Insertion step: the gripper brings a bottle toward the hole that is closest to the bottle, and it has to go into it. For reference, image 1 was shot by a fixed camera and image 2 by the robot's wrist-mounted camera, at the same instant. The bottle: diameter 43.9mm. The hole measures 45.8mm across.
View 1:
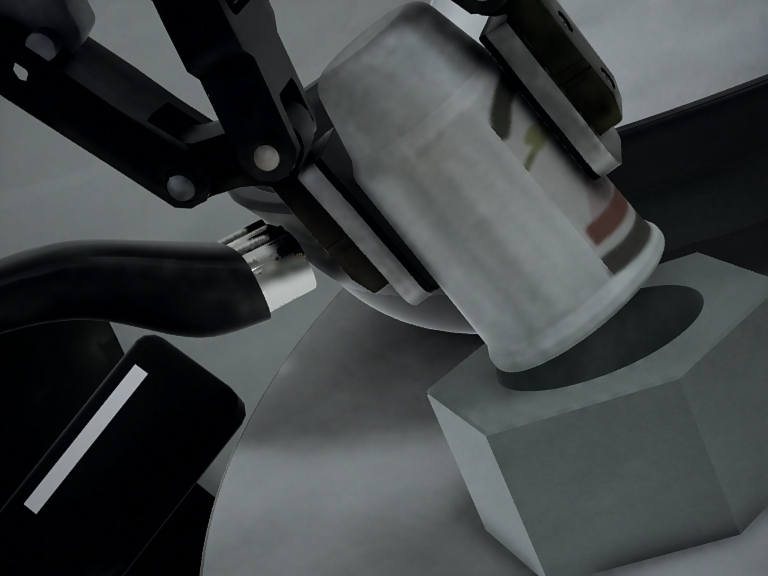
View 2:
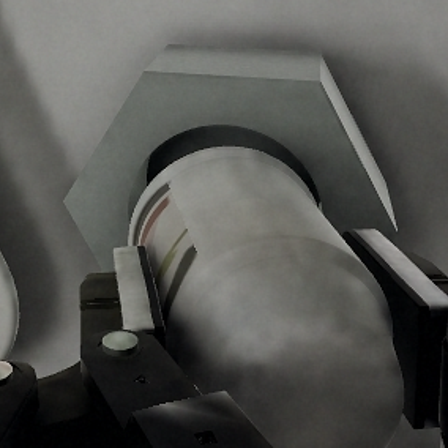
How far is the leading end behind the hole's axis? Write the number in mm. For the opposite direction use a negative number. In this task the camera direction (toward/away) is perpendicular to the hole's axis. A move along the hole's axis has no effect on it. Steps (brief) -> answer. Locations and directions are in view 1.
View 1: leading end at [581, 303], hole at [598, 336]
View 2: leading end at [223, 237], hole at [222, 217]
Let g be the gap along the axis, d the offset away from view 1's camera, and s the offset to the right in view 1
s ≈ -0.6 mm
In view 1 it looks 7.7 mm out along the axis: 0.94 g + 0.33 d = 7.7
In view 2 it looks 4.3 mm out along the axis: 0.39 g + 0.83 d + 0.39 s = 4.3
Solving: g = 7.5 mm, d = 1.9 mm
=> 1.9
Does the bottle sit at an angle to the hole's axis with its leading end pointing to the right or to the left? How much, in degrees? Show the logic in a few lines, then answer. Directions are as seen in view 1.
Leading end at [581, 303]
50 mm back along its center line: [430, 118]
If it were straight, that would be at [492, 83]
The difference has a component of 71.0 px to the left
At about 4.99 px/mm, that's 71.0 / 4.99 = 14.2 mm
Its tail end leans asin(14.2 / 50) = 16° that way, so its leading end points to the right
=> 16° right
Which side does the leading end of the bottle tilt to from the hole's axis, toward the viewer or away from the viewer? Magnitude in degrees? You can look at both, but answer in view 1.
1° toward
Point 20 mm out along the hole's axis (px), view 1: [563, 250]
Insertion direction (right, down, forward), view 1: [0.38, 0.88, 0.27]
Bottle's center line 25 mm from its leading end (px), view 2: [246, 283]
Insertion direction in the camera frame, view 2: [0.24, -0.28, 0.93]
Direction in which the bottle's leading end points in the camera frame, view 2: [-0.04, -0.24, 0.97]
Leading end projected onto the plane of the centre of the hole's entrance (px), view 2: [226, 225]
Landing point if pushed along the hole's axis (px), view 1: [594, 334]
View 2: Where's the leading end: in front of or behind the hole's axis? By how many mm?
1.5 mm behind
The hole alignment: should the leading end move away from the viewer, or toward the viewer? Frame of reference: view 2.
Toward
